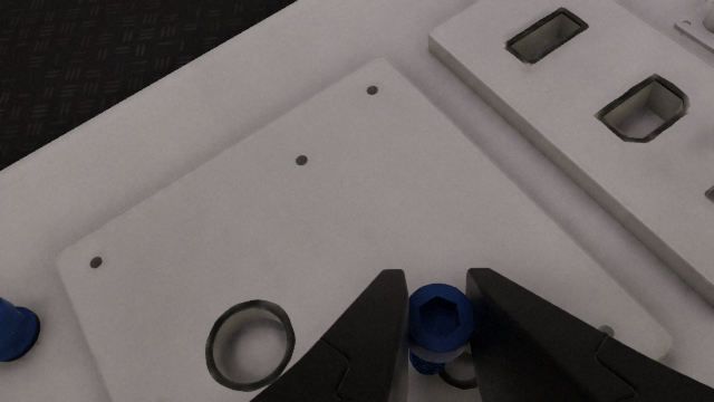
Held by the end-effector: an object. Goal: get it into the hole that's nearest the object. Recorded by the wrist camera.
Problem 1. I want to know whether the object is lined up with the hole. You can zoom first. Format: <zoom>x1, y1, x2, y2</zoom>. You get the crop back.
<zoom>350, 212, 540, 402</zoom>
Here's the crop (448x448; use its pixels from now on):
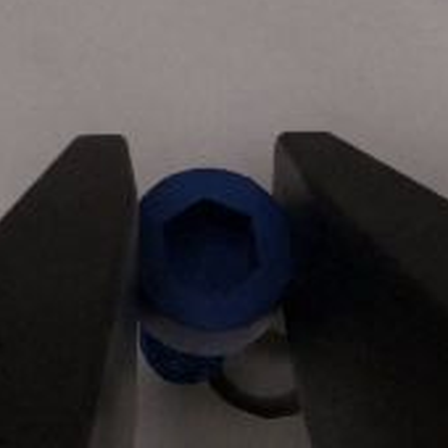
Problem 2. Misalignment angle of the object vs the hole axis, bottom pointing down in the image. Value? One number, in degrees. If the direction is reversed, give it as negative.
-1
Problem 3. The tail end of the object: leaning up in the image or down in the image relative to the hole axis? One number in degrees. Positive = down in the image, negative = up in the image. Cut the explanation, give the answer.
1
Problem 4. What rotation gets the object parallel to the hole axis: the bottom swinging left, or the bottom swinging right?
Right
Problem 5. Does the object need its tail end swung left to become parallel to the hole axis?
Yes
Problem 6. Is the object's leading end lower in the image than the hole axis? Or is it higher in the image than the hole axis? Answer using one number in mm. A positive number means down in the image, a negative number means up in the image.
-0.4
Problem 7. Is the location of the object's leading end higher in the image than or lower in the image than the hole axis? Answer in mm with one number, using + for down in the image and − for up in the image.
-0.4
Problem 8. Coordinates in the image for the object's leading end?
(182, 340)
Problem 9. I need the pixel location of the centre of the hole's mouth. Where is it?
(264, 348)
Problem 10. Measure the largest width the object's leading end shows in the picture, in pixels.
92 px
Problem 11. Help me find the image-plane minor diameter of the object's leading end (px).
86 px
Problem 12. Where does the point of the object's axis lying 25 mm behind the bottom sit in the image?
(207, 257)
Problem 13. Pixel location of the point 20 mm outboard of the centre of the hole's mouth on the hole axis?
(267, 283)
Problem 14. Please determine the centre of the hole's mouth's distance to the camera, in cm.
13.5 cm
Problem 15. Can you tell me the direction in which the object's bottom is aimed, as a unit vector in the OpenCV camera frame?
[0.03, 0.49, 0.87]
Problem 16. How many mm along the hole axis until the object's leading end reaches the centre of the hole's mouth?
Can't tell exactly when looking along the axis: probably 0 to 15 mm. A side view would help.
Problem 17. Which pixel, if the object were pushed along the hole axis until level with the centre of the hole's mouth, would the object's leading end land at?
(183, 346)
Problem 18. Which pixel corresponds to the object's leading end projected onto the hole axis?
(264, 341)
